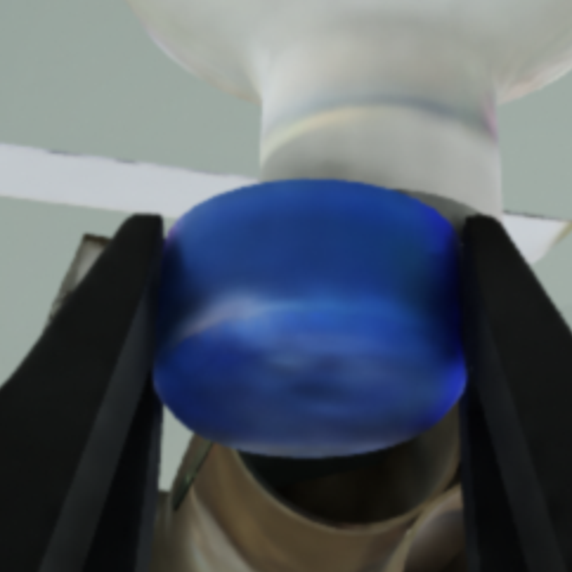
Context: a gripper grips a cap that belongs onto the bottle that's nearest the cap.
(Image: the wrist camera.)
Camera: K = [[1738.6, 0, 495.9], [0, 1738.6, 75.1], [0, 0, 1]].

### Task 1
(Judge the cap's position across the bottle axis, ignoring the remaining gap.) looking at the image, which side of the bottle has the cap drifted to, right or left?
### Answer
left

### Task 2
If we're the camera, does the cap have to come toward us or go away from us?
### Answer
away from us

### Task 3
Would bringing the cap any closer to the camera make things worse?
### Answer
Yes
